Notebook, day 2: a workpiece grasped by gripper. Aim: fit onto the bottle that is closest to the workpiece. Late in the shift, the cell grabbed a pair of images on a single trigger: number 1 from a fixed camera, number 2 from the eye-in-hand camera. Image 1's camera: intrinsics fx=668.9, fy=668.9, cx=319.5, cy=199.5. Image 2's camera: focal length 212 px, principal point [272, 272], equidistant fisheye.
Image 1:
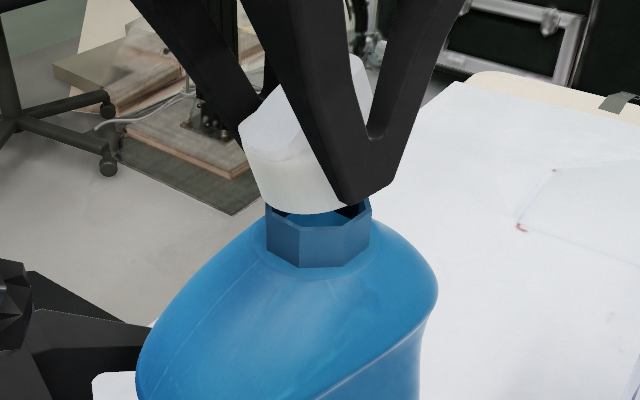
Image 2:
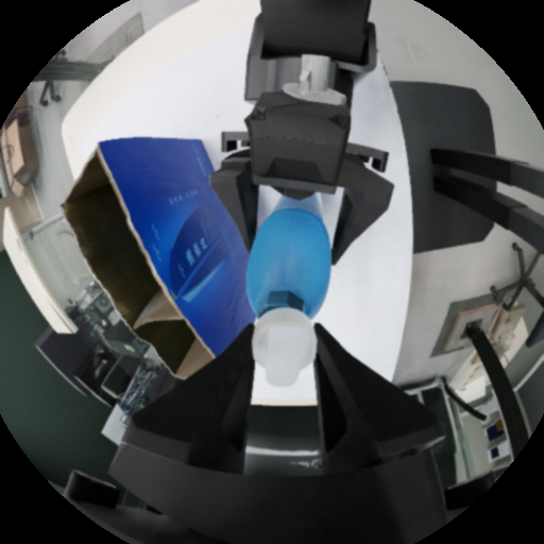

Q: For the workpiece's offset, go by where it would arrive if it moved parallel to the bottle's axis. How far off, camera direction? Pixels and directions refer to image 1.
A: 5 mm too far from the camera.
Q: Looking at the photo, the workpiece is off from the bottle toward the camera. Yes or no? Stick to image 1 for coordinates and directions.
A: No
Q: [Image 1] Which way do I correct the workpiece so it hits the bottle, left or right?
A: left
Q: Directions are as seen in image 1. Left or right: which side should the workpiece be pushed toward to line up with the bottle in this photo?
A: left
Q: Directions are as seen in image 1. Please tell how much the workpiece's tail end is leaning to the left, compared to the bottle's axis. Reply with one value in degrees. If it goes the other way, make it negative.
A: 15
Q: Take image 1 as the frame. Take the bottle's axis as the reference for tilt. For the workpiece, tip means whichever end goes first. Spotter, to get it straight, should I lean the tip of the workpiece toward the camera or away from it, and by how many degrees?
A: Toward the camera, 5°
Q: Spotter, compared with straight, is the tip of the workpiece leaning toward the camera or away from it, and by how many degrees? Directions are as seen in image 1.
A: Away from the camera, 5°
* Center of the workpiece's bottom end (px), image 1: [323, 171]
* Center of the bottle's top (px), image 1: [317, 199]
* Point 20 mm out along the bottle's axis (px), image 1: [320, 124]
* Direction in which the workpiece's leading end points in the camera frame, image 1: [0.23, 0.77, 0.60]
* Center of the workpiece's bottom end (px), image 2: [284, 333]
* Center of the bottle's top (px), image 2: [280, 321]
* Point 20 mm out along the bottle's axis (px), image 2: [274, 351]
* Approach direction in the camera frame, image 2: [0.16, -0.53, 0.83]
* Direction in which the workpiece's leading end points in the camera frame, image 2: [0.04, -0.31, 0.95]
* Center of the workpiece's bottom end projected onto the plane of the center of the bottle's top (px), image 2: [285, 326]
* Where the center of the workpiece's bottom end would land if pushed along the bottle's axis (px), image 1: [322, 189]
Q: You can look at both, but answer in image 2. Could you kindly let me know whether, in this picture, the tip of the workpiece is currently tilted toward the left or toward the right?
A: The tip is tilted toward the left.
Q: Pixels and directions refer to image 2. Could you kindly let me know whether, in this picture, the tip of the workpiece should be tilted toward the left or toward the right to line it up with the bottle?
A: The tip should be tilted toward the right.
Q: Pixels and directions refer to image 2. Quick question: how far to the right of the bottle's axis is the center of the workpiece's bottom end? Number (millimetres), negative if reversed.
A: 3
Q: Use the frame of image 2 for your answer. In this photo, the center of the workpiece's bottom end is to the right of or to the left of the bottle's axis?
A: Right
